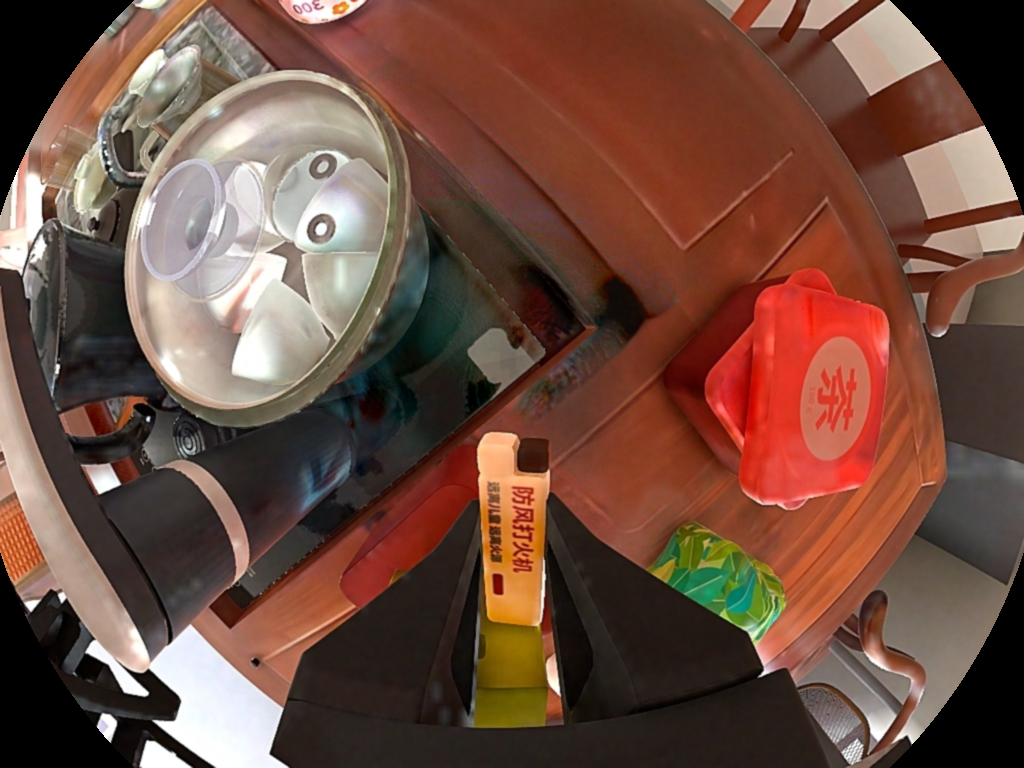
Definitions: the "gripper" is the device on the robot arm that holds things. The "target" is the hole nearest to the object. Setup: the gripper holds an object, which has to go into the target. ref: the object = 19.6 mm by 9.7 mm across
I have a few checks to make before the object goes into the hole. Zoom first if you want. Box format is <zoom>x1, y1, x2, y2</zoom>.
<zoom>340, 400, 670, 730</zoom>
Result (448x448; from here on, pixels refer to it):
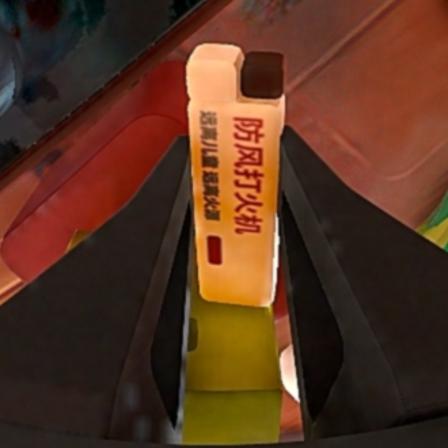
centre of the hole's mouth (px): (153, 332)
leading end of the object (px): (238, 293)
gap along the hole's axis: 1 mm
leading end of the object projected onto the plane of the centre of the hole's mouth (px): (238, 296)
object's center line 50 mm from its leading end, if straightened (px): (237, 132)
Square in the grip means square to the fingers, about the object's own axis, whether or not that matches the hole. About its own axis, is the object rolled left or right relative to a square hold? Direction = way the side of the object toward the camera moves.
left
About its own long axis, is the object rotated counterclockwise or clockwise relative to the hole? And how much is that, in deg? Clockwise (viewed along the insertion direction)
clockwise, 10 degrees
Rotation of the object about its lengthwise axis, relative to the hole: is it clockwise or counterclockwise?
clockwise
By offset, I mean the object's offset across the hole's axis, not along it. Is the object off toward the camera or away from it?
away
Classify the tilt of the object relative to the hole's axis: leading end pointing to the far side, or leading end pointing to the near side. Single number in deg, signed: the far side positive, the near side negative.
+7
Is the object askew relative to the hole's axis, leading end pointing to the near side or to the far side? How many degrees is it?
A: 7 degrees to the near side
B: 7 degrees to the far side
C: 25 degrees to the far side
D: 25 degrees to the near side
B
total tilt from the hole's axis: 7 degrees
